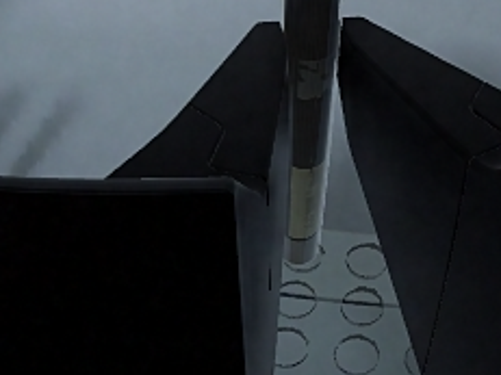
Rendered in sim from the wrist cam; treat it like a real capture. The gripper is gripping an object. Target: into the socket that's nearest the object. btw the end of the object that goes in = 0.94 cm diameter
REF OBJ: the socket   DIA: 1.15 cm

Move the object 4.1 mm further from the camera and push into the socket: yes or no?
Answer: No. Swing the object's back end 3.8° further from the camera, pivoting on its leading end. Then make that move, and guide it straight in.
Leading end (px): [298, 249]
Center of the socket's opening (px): [294, 298]
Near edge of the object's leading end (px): [297, 266]
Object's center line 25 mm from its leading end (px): [302, 195]
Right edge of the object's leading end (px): [318, 250]
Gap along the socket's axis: 34.2 mm
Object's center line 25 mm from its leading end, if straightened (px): [303, 188]
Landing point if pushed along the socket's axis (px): [293, 310]
